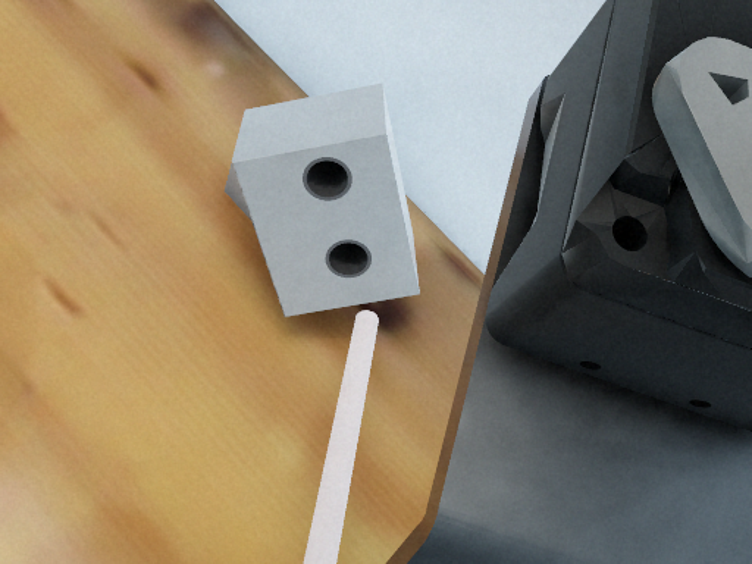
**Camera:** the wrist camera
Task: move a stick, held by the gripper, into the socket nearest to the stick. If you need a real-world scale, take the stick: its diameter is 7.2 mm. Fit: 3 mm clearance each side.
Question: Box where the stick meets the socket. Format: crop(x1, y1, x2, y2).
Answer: crop(260, 210, 470, 420)
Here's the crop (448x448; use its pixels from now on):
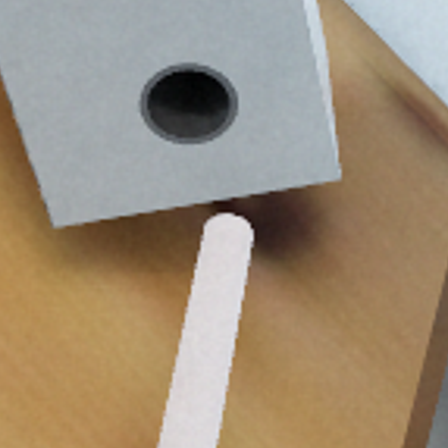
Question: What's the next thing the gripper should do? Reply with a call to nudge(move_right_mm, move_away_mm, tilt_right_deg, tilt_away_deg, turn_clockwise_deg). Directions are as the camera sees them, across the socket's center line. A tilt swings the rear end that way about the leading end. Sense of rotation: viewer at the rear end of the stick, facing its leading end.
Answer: nudge(-6.0, -3.6, 8, 1, 0)
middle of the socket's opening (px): (188, 104)
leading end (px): (229, 231)
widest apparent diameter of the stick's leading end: 49 px
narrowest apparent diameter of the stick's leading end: 38 px
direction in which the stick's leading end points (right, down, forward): [0.11, -0.58, 0.81]
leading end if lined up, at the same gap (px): (188, 212)
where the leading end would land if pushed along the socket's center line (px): (226, 122)
